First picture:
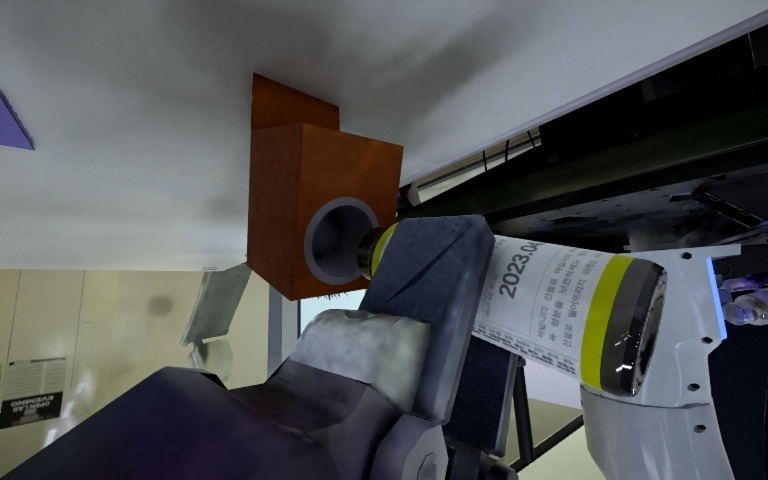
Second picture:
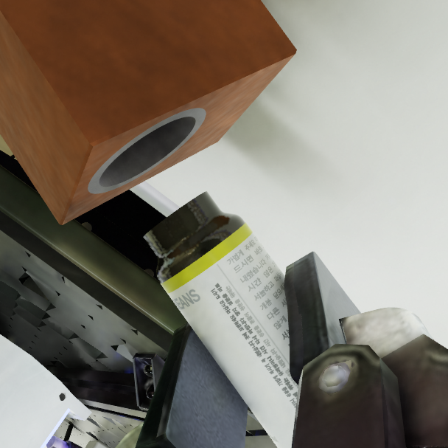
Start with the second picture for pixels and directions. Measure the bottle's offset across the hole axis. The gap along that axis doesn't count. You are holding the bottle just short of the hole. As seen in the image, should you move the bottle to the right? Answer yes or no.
Yes
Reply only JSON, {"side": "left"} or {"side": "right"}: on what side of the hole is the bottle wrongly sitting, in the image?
{"side": "left"}
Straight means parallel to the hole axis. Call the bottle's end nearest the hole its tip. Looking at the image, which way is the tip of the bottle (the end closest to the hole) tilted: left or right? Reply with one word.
left
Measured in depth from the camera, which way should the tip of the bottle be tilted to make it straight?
Away from the camera
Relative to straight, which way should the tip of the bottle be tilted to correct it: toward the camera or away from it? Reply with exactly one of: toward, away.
away
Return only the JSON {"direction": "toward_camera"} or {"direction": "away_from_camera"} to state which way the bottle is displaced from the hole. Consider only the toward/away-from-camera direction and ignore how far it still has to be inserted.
{"direction": "away_from_camera"}
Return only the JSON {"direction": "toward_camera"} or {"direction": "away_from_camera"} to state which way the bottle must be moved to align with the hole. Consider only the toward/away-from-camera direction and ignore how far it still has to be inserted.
{"direction": "toward_camera"}
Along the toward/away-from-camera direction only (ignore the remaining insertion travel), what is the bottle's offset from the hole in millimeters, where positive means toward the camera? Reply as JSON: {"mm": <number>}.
{"mm": -2.8}
